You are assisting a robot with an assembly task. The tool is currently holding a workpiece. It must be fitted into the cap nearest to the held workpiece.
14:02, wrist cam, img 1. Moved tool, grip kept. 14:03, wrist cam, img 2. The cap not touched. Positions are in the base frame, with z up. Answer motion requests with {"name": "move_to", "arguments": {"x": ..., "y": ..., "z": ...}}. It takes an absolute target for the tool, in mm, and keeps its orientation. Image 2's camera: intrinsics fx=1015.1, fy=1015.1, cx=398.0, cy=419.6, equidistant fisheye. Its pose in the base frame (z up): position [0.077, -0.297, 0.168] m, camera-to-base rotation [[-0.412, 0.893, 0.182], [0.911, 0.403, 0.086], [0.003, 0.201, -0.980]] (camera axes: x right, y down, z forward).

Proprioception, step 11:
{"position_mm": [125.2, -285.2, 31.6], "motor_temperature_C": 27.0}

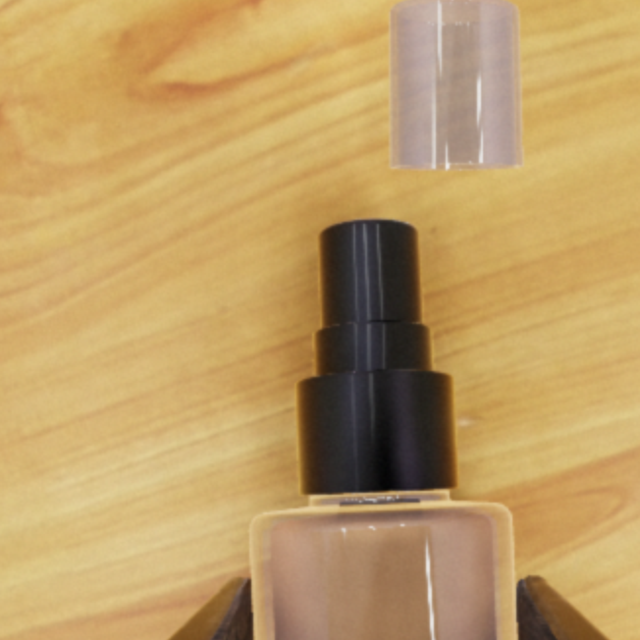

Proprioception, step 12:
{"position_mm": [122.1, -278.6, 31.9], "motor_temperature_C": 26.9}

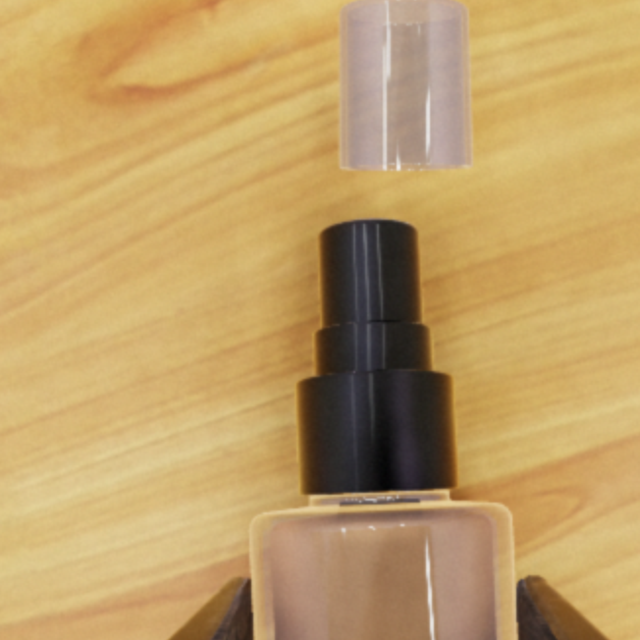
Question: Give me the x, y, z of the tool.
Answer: [122.1, -278.6, 31.9]
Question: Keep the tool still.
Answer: {"name": "move_to", "arguments": {"x": 122.1, "y": -278.6, "z": 31.9}}
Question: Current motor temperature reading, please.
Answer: 26.9 C
